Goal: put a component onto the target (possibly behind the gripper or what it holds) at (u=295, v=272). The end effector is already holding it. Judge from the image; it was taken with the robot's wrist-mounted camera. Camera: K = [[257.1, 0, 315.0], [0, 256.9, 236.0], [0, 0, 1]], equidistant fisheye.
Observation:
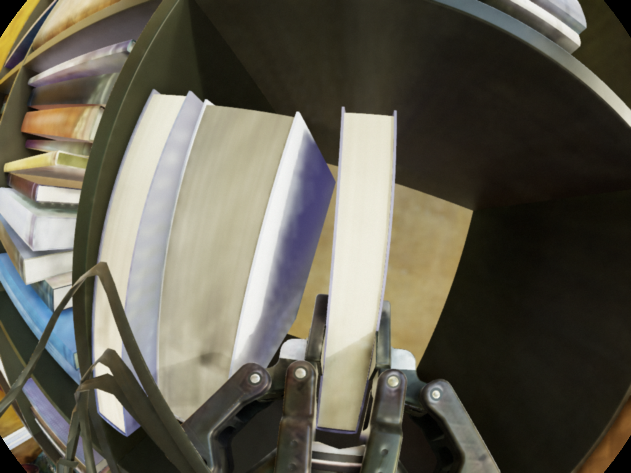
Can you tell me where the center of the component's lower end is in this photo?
(344, 252)

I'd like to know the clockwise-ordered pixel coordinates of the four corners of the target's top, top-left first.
(298, 109), (336, 182), (295, 318), (220, 442)

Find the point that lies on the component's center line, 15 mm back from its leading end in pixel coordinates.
(361, 253)

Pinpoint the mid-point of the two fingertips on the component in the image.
(352, 306)

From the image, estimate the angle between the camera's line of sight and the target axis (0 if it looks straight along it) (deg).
81

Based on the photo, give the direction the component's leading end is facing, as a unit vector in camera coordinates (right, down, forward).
[-0.98, -0.09, 0.16]

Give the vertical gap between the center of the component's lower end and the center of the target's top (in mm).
36.3

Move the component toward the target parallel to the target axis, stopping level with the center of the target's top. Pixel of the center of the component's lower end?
(305, 240)

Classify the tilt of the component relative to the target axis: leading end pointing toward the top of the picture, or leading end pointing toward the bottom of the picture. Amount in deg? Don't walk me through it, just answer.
12° down

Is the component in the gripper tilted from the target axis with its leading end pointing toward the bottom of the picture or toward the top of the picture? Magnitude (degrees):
12° down

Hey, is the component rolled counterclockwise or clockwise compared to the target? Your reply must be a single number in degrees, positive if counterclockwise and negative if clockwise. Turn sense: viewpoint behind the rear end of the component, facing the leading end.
3

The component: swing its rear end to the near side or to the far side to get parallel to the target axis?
Far side

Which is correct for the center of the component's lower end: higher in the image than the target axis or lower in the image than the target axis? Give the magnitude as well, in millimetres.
29.9 mm higher

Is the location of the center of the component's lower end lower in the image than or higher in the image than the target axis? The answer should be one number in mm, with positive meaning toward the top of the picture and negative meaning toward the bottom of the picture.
29.9

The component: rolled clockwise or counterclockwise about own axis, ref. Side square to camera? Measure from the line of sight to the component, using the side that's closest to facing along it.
Counterclockwise

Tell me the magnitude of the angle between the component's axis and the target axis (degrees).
12
